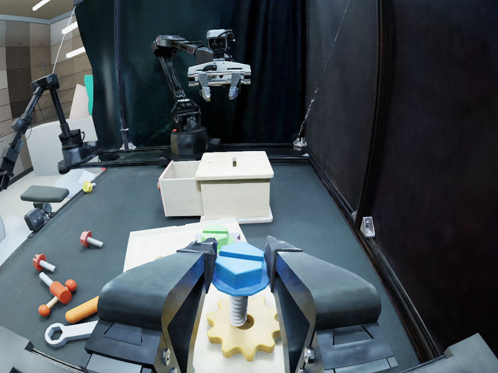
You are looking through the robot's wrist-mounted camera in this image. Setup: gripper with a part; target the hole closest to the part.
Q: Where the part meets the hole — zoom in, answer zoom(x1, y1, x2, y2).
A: zoom(200, 240, 300, 340)
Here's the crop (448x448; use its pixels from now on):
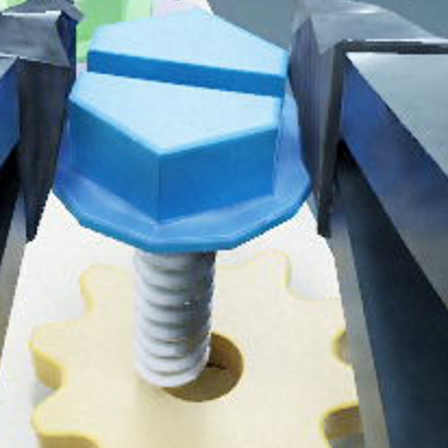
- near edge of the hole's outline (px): x=200, y=401
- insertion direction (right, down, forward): [0.01, 0.91, 0.42]
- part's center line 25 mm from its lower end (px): x=174, y=258
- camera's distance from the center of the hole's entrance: 17.6 cm
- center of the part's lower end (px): x=170, y=361

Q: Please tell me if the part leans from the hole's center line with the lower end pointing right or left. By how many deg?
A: 3 degrees left

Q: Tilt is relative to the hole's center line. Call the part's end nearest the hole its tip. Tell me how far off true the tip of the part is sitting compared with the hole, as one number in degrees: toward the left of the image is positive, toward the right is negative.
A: 3°

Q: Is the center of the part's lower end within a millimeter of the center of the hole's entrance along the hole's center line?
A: yes

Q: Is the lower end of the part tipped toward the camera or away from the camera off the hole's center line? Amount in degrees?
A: 1 degree toward
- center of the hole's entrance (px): x=198, y=365
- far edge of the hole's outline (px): x=195, y=330
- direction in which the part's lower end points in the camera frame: [-0.05, 0.91, 0.40]
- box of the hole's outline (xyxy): [153, 330, 242, 401]
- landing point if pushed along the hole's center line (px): x=170, y=364
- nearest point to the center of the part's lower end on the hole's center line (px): x=198, y=362
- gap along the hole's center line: 0.9 mm
